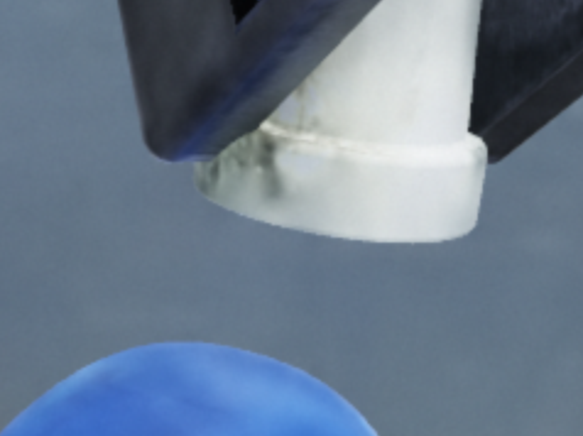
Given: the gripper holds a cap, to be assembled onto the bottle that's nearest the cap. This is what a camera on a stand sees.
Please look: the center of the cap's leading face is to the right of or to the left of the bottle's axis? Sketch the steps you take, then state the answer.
Lower end at (333, 203), bottle at (214, 365)
Gap along the axis ≈ 13.7 mm
Pushed straight on, it lands at (304, 348)
Its miss has a component of 85.8 px right
Scale that way ≈ 11.38 px/mm
Offset = 85.8 / 11.38 = 7.5 mm
Answer: Right

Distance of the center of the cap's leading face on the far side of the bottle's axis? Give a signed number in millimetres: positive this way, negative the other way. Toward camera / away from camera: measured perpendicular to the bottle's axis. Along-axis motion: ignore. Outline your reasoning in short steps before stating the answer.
Lower end at (333, 203), bottle at (214, 365)
Gap along the axis ≈ 13.7 mm
Pushed straight on, it lands at (304, 348)
Its miss has a component of 33.8 px to the far side
Scale that way ≈ 3.75 px/mm
Offset = 33.8 / 3.75 = 9.0 mm
Answer: 9.0

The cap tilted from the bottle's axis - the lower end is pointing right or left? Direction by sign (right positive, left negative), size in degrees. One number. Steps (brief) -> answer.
Lower end at (333, 203)
10 mm back along its center line: (350, 93)
If it were straight, that would be at (355, 94)
The difference has a component of 4.3 px left
At about 11.37 px/mm, that's 4.3 / 11.37 = 0.4 mm
Its top leans asin(0.4 / 10) = 2° that way, so its lower end points right
Answer: 2

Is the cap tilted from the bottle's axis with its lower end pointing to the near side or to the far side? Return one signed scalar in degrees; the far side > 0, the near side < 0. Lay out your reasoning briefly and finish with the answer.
If it were straight, the cap would be seen about 75° from end-on
It's seen about 77° from end-on
Its top leans 77 - 75 = 2° to the far side, so its lower end points to the near side
Answer: -2

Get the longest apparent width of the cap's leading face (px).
286

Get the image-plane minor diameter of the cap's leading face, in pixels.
65

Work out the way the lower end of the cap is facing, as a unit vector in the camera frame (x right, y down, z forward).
[-0.15, 0.98, 0.16]
